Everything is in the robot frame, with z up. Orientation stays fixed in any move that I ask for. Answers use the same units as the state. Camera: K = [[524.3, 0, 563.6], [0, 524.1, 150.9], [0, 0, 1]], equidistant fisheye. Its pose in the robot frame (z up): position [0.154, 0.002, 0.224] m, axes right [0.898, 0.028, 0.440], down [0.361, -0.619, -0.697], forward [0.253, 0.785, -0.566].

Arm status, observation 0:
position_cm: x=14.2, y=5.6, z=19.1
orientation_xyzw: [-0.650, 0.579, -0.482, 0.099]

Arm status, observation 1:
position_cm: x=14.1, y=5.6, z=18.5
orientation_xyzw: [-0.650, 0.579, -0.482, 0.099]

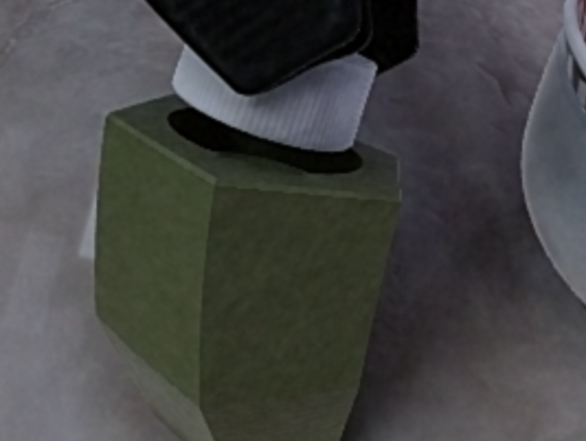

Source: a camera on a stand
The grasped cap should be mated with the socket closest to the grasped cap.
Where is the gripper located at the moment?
x=14.1, y=5.6, z=18.5
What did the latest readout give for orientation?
[-0.650, 0.579, -0.482, 0.099]
